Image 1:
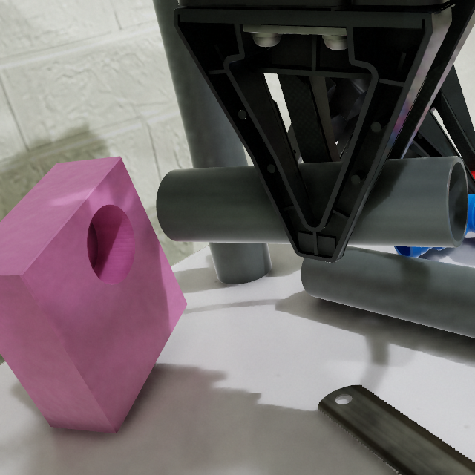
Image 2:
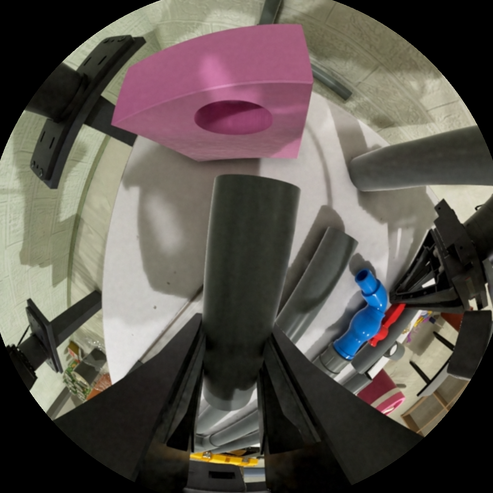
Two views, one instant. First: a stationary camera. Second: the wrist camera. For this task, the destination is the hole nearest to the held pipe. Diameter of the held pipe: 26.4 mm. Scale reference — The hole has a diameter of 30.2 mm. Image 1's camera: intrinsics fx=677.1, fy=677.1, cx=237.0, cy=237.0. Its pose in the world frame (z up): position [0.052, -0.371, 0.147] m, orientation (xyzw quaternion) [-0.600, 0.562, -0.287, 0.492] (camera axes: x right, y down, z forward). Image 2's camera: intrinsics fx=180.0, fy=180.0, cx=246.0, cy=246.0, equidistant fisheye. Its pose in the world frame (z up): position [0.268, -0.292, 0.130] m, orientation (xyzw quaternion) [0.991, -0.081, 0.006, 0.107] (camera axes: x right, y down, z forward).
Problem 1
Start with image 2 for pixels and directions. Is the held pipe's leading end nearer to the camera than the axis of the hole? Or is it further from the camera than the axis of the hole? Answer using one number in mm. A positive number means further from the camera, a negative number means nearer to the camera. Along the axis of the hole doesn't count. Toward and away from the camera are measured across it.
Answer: -10.5
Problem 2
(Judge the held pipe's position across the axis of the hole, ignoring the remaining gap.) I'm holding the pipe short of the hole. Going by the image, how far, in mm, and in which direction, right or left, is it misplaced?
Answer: 9.0 mm, right
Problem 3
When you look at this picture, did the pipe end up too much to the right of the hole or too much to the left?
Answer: right
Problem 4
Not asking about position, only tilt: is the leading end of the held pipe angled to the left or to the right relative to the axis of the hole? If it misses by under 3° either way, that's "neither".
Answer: right
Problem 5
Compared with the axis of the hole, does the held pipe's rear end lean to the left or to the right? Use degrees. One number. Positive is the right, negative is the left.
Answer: -6.4
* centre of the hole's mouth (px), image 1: (112, 244)
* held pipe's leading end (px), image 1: (177, 205)
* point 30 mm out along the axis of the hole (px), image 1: (181, 241)
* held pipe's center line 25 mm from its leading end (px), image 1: (236, 204)
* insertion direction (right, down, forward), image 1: [-0.90, 0.04, 0.43]
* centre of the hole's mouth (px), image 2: (233, 120)
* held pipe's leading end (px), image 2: (258, 183)
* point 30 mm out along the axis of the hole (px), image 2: (230, 195)
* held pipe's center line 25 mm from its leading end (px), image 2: (246, 261)
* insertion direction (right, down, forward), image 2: [0.03, -0.98, -0.21]
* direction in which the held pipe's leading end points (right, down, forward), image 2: [0.14, -0.97, -0.22]
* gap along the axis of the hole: 26.9 mm
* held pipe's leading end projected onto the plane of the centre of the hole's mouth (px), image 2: (259, 107)
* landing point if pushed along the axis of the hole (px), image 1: (117, 209)
